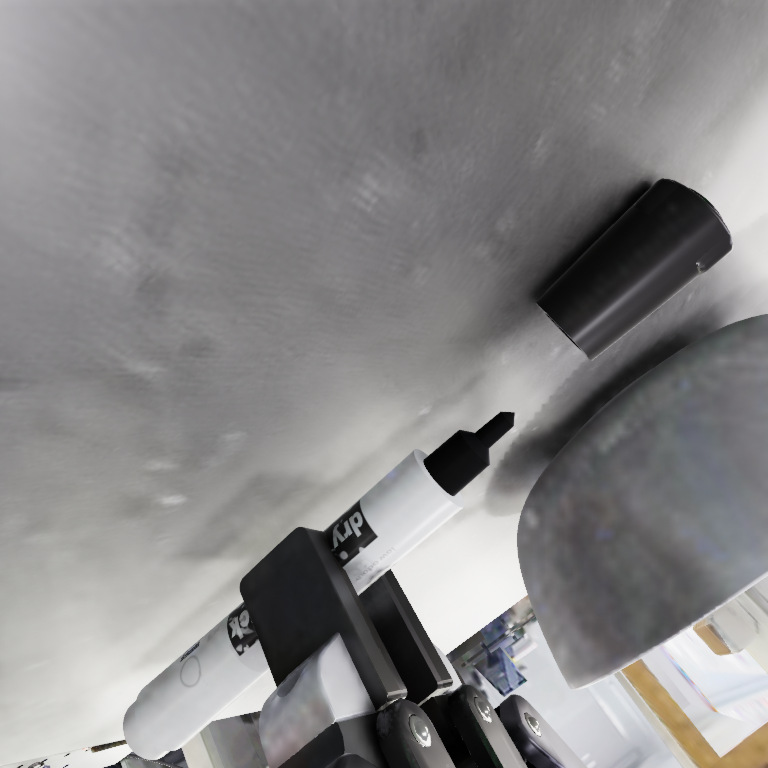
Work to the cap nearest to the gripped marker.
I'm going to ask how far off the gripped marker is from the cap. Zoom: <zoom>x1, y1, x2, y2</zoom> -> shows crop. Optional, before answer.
<zoom>370, 250, 660, 540</zoom>
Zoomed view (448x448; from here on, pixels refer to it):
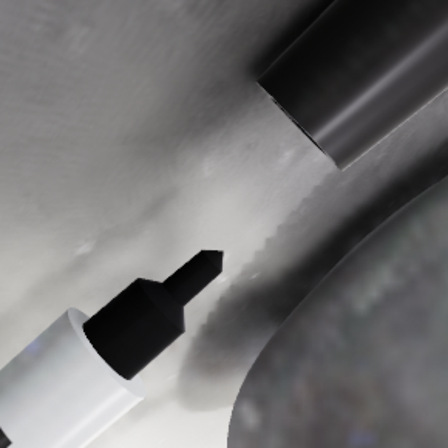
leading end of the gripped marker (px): (223, 250)
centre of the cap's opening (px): (298, 126)
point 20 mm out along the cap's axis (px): (183, 228)
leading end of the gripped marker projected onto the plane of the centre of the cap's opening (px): (329, 158)
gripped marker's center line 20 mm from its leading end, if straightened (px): (114, 345)
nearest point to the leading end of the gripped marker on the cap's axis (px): (194, 218)
